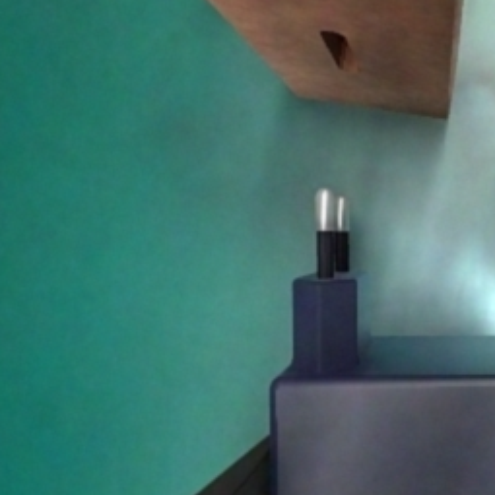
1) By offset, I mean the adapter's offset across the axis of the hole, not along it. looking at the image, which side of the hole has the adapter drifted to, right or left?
right

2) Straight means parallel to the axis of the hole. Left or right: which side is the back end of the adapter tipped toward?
Right

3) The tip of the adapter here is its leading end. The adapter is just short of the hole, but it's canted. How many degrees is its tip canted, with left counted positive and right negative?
+8.7°
